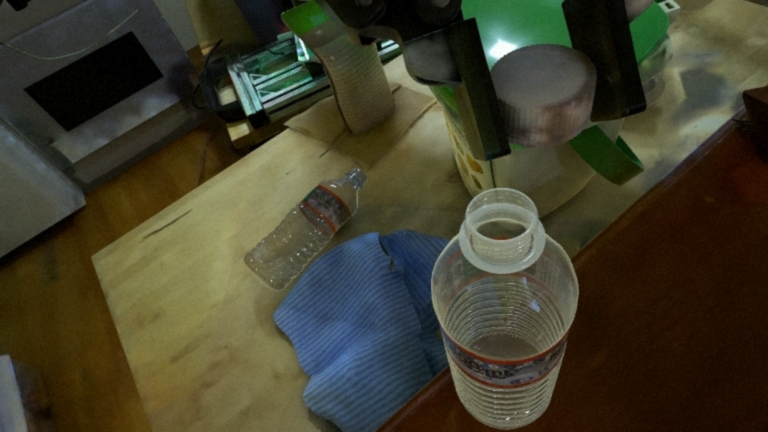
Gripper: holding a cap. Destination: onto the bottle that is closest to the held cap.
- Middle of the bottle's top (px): (500, 214)
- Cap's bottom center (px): (537, 113)
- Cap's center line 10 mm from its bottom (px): (539, 87)
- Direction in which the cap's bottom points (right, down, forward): [0.21, 0.57, 0.79]
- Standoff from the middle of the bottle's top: 34.0 mm
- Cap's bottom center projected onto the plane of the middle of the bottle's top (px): (532, 183)
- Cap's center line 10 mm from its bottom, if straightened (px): (539, 86)
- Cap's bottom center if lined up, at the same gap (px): (500, 147)
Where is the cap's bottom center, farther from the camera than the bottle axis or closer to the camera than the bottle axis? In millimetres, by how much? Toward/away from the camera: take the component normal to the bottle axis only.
Farther, 14.7 mm
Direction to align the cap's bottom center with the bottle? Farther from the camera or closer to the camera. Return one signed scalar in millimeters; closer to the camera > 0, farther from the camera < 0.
14.7
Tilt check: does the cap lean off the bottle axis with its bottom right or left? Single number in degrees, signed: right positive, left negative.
0
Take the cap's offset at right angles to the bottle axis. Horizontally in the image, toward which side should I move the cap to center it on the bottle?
The left.
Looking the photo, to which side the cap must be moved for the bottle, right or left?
Left
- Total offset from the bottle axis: 18.0 mm
